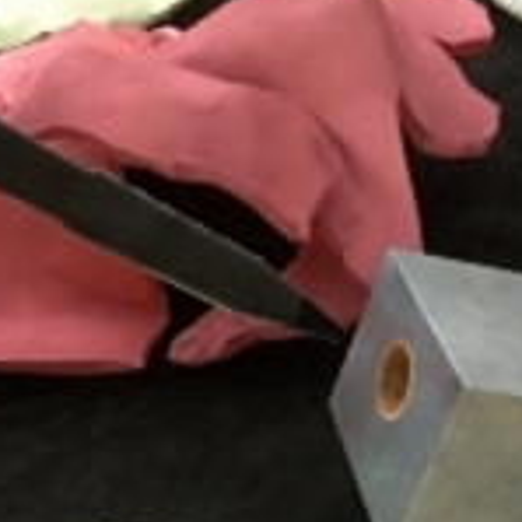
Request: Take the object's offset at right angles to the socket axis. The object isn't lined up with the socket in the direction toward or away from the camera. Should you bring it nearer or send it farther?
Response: Nearer
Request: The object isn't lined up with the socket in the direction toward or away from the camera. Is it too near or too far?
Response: Too far
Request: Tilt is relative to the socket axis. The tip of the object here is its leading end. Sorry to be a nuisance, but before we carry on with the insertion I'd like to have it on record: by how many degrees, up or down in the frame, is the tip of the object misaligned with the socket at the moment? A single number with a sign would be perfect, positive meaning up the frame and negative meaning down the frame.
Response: -17°
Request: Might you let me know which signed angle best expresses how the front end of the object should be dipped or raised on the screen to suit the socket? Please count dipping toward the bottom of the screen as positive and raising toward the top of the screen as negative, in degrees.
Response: -17°
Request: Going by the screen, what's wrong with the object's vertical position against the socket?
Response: It's high
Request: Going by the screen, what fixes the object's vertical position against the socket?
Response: Bring it lower
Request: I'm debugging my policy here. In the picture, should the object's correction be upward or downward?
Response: Downward
